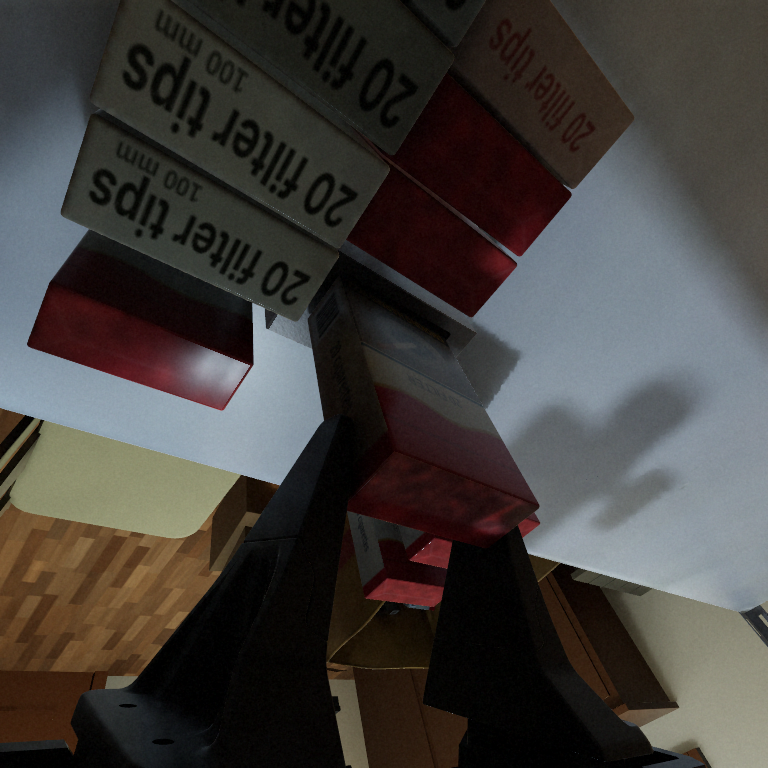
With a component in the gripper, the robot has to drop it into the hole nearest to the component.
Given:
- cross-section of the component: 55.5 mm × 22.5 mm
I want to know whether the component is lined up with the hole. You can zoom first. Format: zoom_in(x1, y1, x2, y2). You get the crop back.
zoom_in(190, 200, 530, 540)
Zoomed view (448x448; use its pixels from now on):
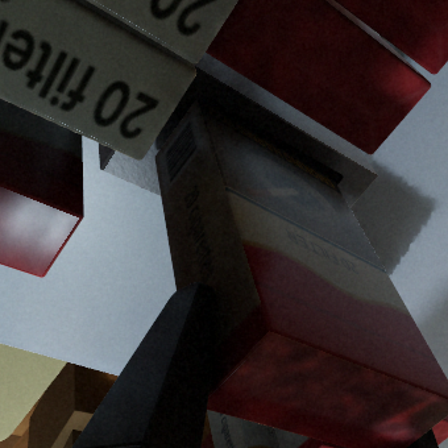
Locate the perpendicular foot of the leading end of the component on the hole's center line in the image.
(259, 173)
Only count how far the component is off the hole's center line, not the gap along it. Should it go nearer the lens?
No
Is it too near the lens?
Yes
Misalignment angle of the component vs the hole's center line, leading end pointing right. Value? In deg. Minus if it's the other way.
1
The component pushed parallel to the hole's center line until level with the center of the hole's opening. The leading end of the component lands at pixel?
(247, 165)
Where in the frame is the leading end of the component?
(249, 170)
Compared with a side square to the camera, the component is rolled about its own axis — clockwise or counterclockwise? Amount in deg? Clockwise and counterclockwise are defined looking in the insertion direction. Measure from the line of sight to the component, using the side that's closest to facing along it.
Counterclockwise, 34°
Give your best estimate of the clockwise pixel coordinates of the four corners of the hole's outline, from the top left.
(204, 95), (344, 176), (301, 227), (160, 159)
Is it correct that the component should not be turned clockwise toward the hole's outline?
Yes
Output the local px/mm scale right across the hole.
3.2
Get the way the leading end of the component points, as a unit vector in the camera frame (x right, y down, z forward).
[-0.21, -0.63, 0.75]
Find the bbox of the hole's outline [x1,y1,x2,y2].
[160, 95, 344, 227]
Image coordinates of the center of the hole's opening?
(257, 168)
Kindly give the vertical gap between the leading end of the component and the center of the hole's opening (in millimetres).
3 mm
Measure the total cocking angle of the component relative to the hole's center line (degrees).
1°
